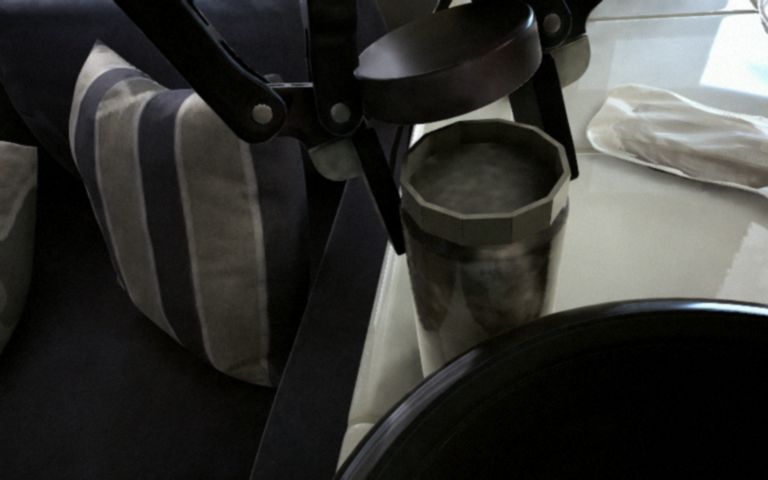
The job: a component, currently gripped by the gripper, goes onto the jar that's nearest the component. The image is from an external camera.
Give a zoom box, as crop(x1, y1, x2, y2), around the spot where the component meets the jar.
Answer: crop(310, 0, 650, 340)
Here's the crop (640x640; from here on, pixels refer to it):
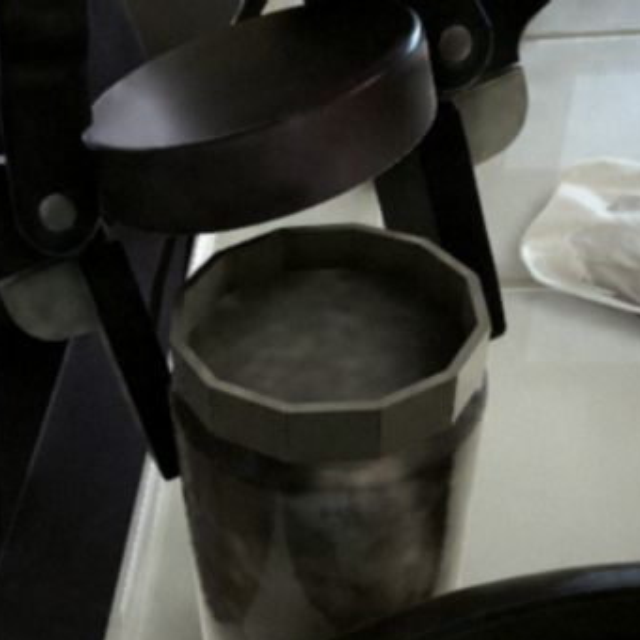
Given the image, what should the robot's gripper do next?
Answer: Swing the component's back end 13° right and 6° closer to the camera, pivoting on its lower end. Shift the component 7.2 mm right and 22.7 mm closer to the camera. Then guide it straight on.
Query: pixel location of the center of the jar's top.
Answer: [324, 308]
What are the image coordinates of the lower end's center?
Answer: [264, 149]
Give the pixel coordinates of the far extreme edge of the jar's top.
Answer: [319, 223]
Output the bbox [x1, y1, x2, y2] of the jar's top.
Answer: [170, 223, 488, 412]
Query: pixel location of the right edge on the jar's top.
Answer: [489, 300]
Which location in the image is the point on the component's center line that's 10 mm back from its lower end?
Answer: [244, 76]
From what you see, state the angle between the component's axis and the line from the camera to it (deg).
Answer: 69
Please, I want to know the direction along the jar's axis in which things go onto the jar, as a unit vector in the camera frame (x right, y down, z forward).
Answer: [0.12, 0.71, 0.69]
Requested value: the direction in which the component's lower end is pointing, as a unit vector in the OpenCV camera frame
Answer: [0.33, 0.76, 0.57]
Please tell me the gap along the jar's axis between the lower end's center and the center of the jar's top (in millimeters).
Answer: 9.6
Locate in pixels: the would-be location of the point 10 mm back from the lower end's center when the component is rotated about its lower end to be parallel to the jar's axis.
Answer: [261, 76]
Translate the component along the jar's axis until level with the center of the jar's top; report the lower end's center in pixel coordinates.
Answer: [266, 212]
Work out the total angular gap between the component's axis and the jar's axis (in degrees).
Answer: 14
